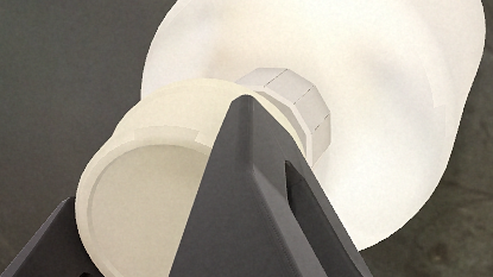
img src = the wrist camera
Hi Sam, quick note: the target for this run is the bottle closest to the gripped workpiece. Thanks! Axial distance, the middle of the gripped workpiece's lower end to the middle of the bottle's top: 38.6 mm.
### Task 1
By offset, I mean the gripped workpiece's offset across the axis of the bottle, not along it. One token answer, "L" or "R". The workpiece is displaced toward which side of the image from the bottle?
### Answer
R

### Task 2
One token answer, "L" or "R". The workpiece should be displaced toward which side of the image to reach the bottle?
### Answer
L

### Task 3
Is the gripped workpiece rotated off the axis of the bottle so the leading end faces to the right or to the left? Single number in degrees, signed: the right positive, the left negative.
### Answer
-6

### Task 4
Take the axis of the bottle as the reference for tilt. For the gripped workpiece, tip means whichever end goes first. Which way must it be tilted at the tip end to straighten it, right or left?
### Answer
right

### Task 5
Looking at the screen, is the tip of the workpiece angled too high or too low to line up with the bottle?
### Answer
Too high

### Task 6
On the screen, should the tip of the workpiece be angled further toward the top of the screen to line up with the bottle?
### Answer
No

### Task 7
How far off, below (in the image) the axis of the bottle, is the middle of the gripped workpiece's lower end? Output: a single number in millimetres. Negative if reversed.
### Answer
-7.1
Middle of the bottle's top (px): (250, 146)
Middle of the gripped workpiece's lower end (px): (209, 170)
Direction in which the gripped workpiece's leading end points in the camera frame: [0.21, -0.29, 0.93]
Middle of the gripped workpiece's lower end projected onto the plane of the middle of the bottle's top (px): (265, 120)
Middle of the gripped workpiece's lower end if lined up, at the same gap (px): (191, 201)
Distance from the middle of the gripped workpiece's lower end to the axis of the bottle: 8.1 mm
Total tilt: 8°
